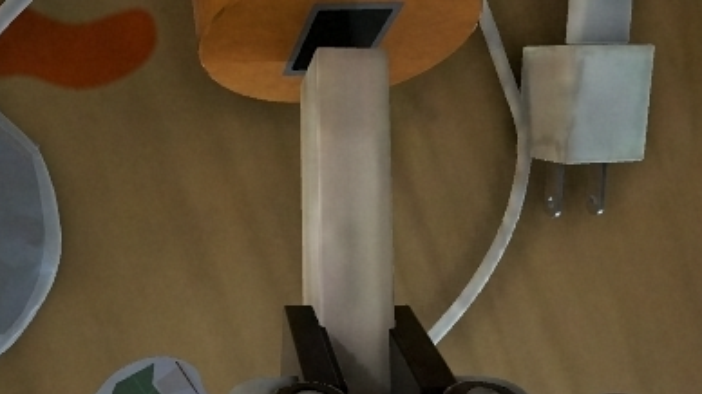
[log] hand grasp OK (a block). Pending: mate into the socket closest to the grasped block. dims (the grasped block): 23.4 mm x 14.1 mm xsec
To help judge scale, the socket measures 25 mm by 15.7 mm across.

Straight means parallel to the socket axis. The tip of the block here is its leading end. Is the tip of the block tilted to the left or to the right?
The tip is tilted to the right.

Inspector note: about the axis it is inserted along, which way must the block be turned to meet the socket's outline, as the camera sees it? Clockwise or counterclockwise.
clockwise

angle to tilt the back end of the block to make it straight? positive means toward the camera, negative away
+6.5°

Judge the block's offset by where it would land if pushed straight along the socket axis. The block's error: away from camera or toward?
Toward the camera.

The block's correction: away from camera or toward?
Away from the camera.

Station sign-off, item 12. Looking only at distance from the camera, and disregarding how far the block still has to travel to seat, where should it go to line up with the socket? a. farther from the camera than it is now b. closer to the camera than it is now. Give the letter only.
a
